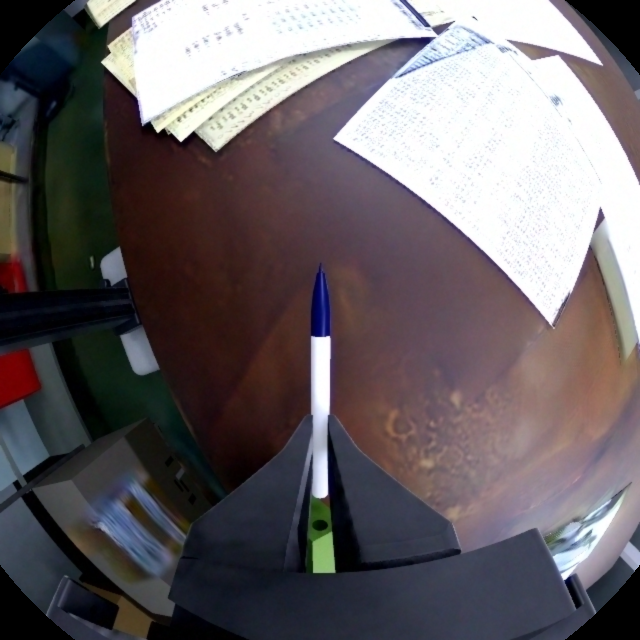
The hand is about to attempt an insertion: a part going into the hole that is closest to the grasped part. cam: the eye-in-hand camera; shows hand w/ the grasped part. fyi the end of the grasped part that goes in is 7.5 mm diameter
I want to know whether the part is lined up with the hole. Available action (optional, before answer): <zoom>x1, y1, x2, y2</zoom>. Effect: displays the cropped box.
<zoom>240, 430, 370, 560</zoom>
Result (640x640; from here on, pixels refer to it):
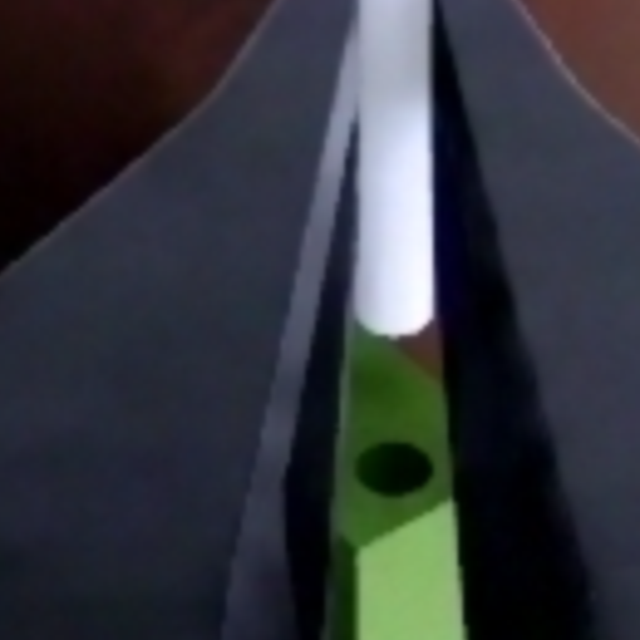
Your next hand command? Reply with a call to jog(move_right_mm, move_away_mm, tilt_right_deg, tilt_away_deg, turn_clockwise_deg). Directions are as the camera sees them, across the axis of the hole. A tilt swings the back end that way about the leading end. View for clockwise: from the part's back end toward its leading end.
jog(0.1, -1.6, 0, 1, 0)
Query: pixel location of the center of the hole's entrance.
(393, 468)
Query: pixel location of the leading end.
(394, 311)
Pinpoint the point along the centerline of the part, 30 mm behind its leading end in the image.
(395, 72)
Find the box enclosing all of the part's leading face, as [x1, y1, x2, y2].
[356, 287, 432, 336]
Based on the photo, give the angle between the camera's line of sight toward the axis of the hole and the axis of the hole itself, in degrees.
41 degrees
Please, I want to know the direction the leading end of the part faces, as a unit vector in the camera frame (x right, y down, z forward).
[0.00, 0.99, 0.13]
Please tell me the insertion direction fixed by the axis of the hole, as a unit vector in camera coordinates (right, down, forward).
[-0.01, 0.99, 0.12]
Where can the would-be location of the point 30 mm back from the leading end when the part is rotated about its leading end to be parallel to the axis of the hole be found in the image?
(396, 70)
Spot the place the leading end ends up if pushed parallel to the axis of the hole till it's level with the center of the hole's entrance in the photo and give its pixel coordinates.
(392, 458)
